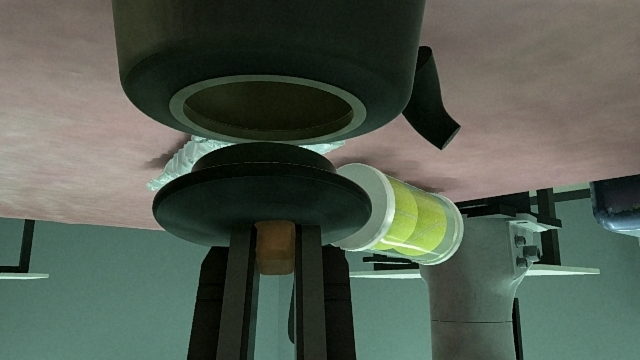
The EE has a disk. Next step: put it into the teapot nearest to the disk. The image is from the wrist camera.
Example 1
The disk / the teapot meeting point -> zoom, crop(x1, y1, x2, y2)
crop(90, 10, 420, 340)
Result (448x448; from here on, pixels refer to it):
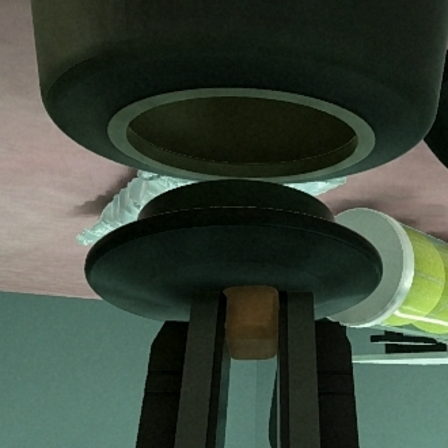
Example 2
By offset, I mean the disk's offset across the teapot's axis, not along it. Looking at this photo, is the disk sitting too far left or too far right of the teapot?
It's sitting too far left.
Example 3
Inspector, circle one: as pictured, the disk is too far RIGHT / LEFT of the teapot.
Left
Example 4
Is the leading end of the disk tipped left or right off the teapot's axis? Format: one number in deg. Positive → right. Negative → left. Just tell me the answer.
-1
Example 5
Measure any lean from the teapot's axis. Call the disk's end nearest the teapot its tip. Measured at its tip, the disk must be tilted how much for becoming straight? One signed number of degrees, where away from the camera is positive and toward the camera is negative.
-13°
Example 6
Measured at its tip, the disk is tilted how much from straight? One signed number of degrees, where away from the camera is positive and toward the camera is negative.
+13°
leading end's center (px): (237, 227)
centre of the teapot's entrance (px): (243, 144)
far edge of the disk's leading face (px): (237, 265)
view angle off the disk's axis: 64°
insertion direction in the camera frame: [0.00, -0.98, 0.22]
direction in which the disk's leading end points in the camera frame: [-0.04, -0.90, 0.43]
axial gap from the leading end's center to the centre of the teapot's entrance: 19.0 mm
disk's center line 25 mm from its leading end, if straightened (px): (234, 345)
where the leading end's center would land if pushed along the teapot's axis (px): (240, 143)
